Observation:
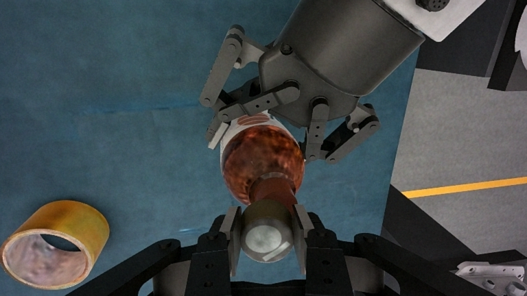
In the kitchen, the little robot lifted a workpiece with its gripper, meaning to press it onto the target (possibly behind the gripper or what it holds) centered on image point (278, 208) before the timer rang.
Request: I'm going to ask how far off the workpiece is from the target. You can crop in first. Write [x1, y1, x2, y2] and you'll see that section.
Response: [190, 150, 320, 280]
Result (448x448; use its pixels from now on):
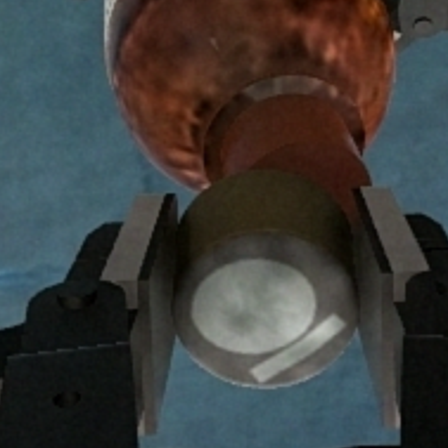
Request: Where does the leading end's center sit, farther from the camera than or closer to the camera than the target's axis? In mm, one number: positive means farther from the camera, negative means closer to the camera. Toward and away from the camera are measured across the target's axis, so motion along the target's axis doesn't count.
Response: 3
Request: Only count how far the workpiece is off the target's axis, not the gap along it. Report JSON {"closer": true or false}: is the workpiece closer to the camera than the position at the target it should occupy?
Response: {"closer": false}
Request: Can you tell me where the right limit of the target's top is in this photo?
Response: (371, 178)
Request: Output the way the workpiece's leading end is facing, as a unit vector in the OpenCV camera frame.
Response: [-0.01, -0.31, 0.95]
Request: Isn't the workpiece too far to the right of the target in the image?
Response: No
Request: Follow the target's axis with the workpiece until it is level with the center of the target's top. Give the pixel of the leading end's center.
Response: (259, 231)
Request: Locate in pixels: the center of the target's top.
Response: (303, 201)
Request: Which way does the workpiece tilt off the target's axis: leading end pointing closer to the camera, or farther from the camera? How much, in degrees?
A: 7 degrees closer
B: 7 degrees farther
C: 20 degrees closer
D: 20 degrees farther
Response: B
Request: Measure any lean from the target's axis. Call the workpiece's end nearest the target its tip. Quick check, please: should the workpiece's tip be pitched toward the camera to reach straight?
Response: Yes
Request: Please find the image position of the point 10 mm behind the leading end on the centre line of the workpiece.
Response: (265, 283)
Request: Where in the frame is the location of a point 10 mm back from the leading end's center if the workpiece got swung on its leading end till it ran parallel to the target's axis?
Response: (274, 286)
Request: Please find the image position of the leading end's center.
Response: (263, 247)
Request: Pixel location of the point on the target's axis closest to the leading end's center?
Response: (309, 215)
